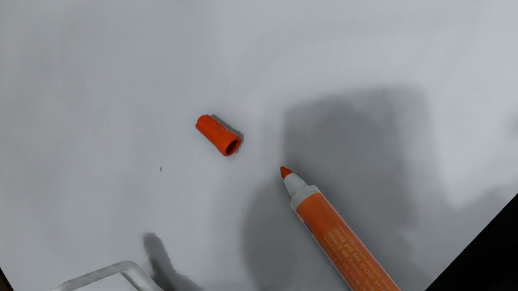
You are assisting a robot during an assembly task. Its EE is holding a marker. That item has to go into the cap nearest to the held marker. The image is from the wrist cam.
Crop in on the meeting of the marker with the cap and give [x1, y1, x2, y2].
[170, 50, 320, 200]
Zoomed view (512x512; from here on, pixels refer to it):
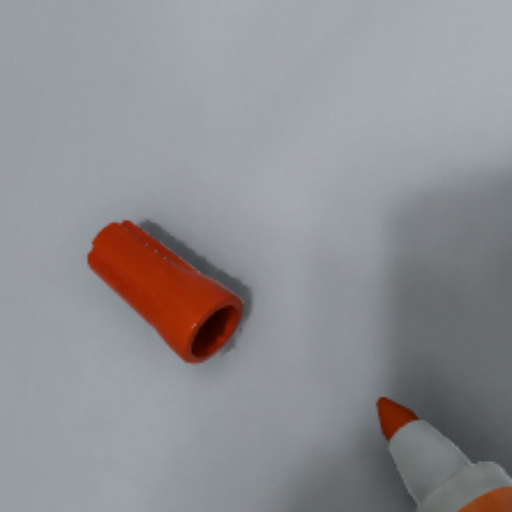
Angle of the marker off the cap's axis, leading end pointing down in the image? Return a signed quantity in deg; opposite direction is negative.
-12
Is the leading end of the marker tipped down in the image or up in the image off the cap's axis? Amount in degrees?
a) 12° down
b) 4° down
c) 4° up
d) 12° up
d
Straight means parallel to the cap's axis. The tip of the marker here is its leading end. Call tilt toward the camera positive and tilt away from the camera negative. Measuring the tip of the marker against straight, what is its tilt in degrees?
-14°
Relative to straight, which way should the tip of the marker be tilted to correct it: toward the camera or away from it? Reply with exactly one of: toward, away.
toward
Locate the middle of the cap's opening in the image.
(215, 331)
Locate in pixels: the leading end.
(378, 398)
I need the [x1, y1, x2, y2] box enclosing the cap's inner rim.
[191, 305, 237, 357]
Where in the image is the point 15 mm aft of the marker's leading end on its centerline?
(430, 465)
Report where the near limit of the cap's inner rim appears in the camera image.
(203, 323)
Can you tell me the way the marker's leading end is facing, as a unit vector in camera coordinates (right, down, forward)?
[-0.49, -0.65, 0.58]
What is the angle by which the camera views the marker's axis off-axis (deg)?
60
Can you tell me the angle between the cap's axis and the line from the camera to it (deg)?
65
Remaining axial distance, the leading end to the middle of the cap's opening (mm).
31.1 mm
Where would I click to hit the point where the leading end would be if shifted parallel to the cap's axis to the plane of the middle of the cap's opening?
(243, 290)
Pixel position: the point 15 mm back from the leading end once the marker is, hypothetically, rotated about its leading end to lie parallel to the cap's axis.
(451, 456)
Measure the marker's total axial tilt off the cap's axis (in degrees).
18
